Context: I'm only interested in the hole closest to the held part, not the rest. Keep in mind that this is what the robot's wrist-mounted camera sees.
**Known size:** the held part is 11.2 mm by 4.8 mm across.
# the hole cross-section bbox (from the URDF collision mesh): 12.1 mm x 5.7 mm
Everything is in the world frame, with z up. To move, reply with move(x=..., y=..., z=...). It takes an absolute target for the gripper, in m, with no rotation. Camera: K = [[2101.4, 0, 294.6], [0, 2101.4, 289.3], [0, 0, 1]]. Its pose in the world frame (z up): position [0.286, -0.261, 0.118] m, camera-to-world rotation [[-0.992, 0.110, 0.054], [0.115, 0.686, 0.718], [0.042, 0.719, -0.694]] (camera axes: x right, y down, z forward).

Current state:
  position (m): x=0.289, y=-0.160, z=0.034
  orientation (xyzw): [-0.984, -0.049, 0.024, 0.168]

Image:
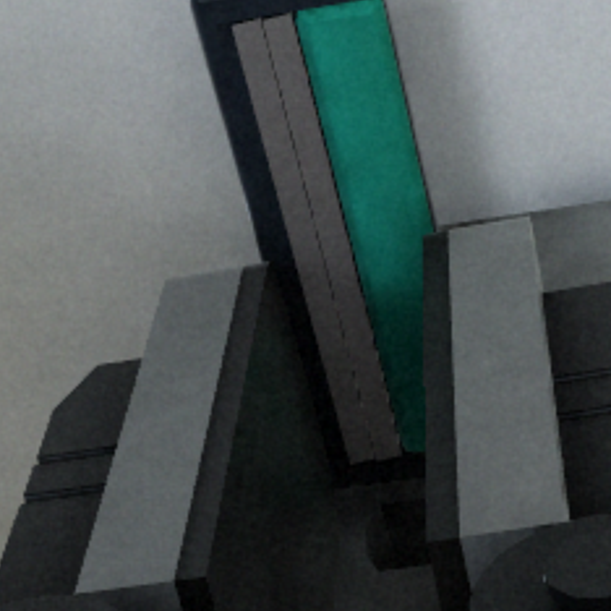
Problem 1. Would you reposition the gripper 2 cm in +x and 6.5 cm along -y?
move(x=0.309, y=-0.225, z=0.034)

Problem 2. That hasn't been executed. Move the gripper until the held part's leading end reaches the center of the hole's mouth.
move(x=0.286, y=-0.156, z=0.037)
